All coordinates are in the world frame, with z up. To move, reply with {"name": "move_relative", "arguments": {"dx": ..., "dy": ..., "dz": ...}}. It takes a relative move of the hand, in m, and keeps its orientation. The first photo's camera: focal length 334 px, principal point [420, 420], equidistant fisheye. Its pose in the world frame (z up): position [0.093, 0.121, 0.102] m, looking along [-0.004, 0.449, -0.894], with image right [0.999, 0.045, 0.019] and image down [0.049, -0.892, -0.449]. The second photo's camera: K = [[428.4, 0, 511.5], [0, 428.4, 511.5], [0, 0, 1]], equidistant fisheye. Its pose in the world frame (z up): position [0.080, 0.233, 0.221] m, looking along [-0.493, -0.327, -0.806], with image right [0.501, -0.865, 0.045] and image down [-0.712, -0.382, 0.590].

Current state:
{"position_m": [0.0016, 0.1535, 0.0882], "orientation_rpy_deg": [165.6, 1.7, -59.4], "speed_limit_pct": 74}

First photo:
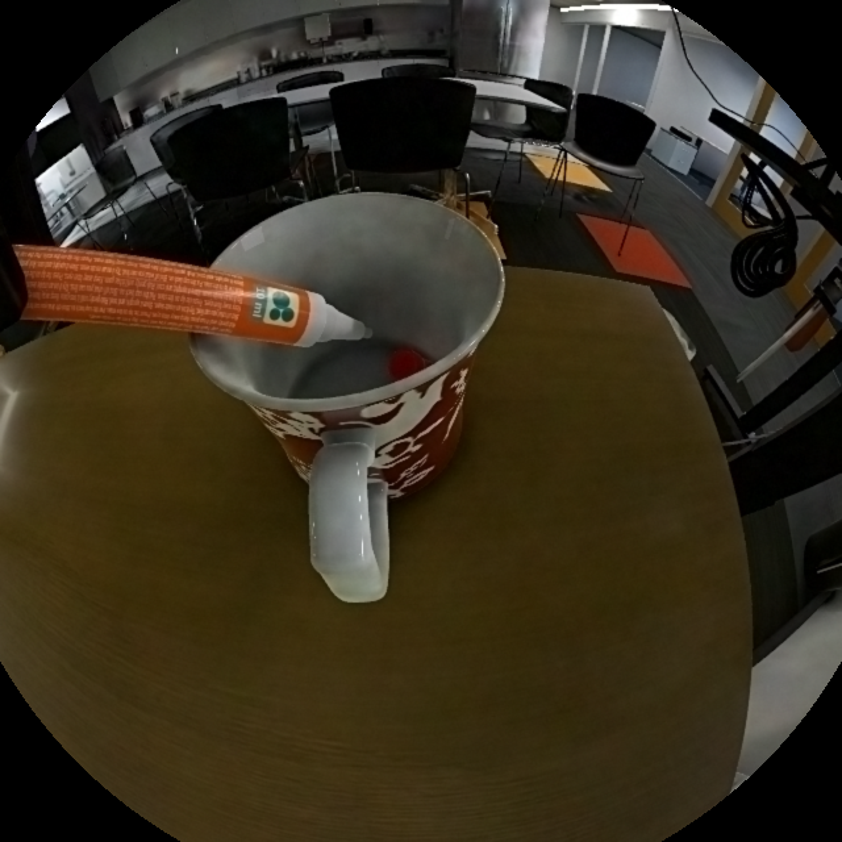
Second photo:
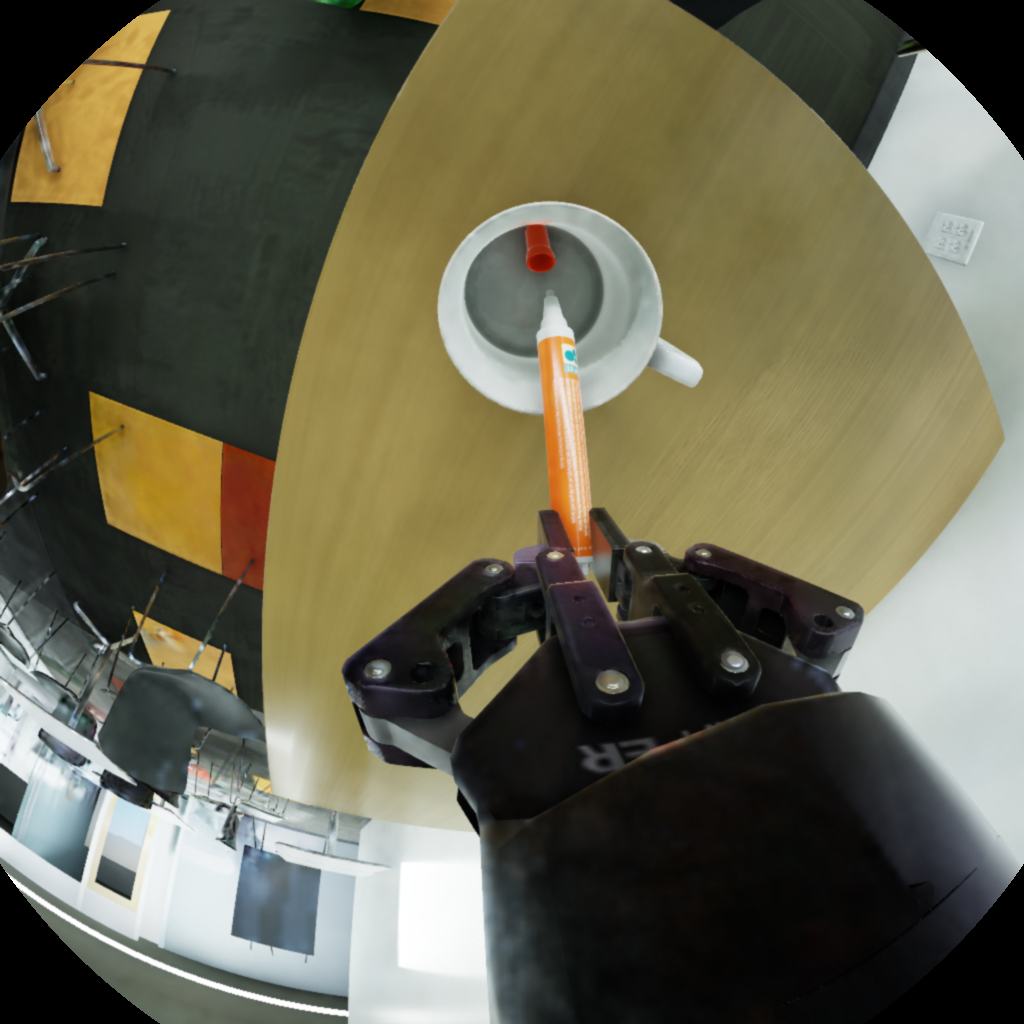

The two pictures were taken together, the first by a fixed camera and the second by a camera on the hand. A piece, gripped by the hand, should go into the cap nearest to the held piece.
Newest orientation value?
[165.6, 1.7, -59.4]
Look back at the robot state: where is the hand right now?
[0.0016, 0.1535, 0.0882]
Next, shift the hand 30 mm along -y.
{"name": "move_relative", "arguments": {"dx": 0.0000, "dy": -0.0300, "dz": 0.0000}}
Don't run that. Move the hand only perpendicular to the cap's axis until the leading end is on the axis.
{"name": "move_relative", "arguments": {"dx": -0.0061, "dy": -0.0031, "dz": -0.0058}}
